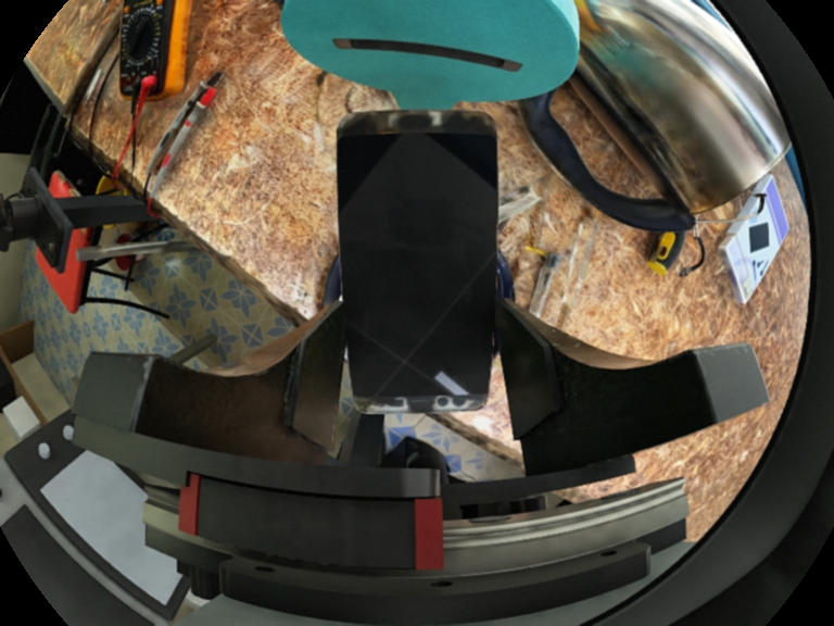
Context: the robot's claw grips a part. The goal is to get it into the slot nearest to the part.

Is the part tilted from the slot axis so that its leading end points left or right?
Left
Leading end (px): [416, 110]
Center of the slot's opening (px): [427, 49]
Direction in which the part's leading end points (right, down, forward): [-0.02, -0.96, -0.28]
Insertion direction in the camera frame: [0.15, -0.95, -0.28]

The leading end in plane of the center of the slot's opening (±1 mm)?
No
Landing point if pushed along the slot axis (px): [427, 50]
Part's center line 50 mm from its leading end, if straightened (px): [399, 217]
